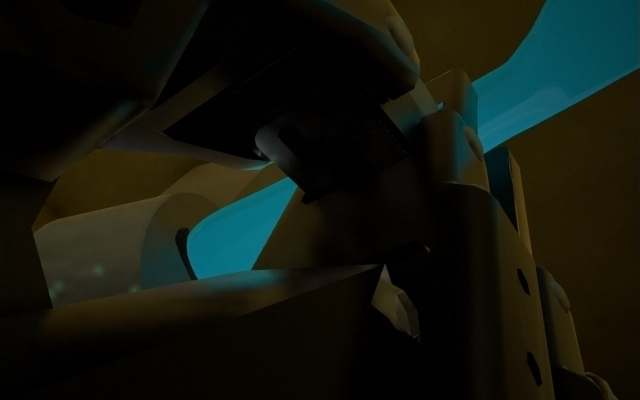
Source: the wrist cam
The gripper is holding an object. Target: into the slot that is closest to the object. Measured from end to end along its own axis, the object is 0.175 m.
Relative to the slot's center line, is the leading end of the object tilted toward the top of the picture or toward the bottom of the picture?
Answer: down
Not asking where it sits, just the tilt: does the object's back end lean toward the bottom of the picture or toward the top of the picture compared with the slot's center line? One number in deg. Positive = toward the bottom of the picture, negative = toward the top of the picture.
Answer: -17.7
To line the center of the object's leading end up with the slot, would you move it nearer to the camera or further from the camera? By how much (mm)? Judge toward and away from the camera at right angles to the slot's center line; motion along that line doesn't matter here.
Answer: 1.8 mm further
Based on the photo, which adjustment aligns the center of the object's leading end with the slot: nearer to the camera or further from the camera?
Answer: further
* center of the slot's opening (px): [200, 274]
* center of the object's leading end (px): [201, 276]
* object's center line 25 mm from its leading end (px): [275, 235]
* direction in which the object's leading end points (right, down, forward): [-0.82, 0.47, 0.34]
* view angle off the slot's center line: 53.5 degrees
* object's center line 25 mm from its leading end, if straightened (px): [283, 264]
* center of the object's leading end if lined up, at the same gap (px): [205, 274]
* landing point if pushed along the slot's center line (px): [196, 277]
